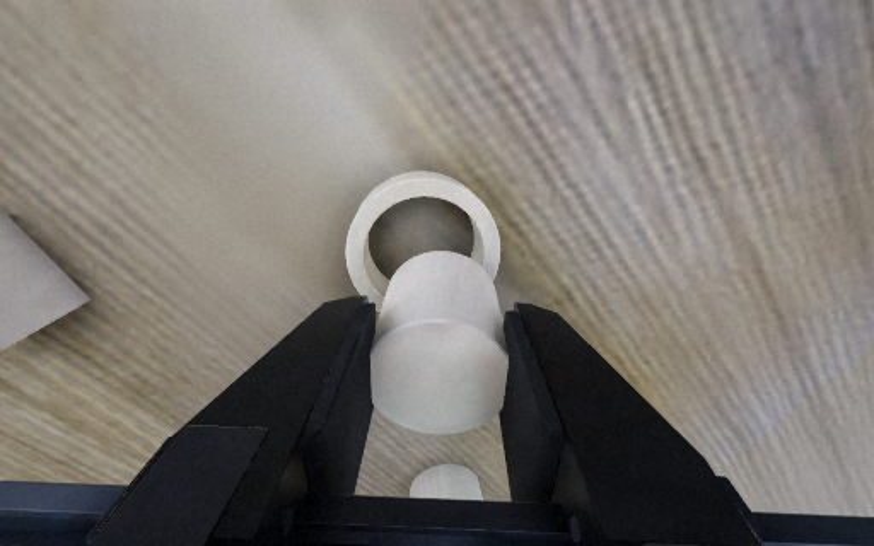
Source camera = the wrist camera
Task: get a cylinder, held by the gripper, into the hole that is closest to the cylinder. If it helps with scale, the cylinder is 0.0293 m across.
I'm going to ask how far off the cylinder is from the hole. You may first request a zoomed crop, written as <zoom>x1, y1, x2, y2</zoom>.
<zoom>300, 140, 580, 420</zoom>
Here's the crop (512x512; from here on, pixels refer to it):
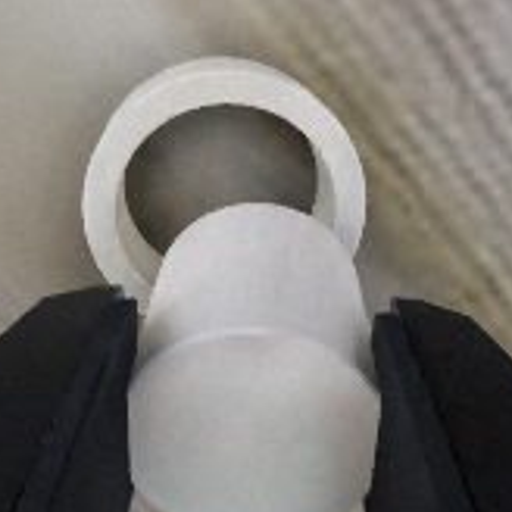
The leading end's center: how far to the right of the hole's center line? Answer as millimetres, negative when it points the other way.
1.8
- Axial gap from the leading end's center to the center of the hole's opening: 4.8 mm
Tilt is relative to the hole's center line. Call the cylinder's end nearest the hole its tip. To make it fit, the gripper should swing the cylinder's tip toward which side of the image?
Left
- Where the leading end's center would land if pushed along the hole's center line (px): [254, 280]
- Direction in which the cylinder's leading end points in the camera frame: [0.03, -0.45, 0.89]
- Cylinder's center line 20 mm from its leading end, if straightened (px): [275, 370]
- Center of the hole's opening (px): [227, 215]
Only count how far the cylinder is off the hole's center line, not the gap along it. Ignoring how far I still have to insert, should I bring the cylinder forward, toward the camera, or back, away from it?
I should bring it forward.
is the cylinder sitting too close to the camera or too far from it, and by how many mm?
too far from the camera, 11.2 mm
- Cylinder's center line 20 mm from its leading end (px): [254, 380]
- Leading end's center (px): [257, 294]
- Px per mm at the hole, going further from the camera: 6.4
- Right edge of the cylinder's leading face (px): [357, 279]
